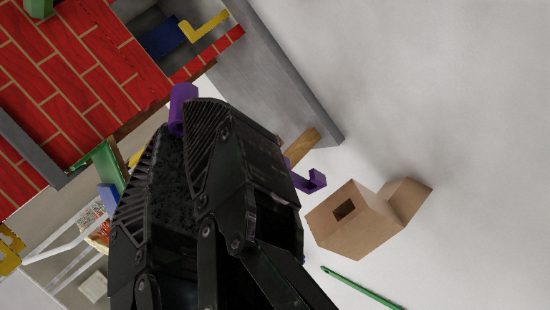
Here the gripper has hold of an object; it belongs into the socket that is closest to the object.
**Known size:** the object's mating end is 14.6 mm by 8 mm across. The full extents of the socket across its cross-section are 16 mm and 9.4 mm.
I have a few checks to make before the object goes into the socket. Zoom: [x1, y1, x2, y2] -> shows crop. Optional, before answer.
[240, 130, 370, 260]
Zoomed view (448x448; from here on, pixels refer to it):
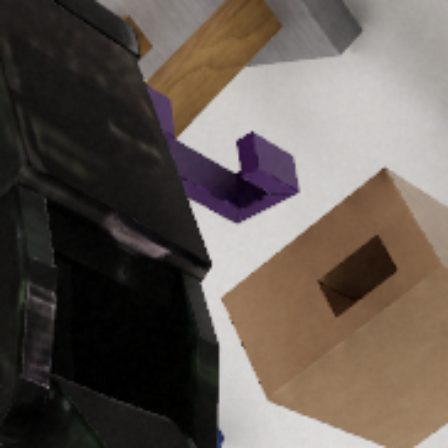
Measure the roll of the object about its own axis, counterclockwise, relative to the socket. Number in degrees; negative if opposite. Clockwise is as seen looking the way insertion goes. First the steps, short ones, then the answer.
Across its leading end, its midline runs from (234, 207) to (297, 174)
Matched to the socket, that would run from (236, 215) to (295, 165)
So it's rolled about 15° clockwise
=> -15
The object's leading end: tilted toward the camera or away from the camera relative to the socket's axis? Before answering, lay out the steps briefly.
If it were straight, the object would be seen about 40° from end-on
It's seen about 44° from end-on
Its tail end leans 44 - 40 = 4° away from the camera, so its leading end points toward the camera
=> Toward
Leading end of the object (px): (265, 190)
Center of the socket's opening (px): (356, 276)
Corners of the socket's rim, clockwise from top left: (316, 281), (377, 233), (398, 270), (335, 318)
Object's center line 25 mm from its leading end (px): (176, 139)
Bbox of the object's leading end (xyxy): [231, 155, 301, 225]
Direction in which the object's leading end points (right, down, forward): [0.67, 0.39, 0.63]
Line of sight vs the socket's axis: 35 deg
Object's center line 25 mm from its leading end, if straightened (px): (183, 144)
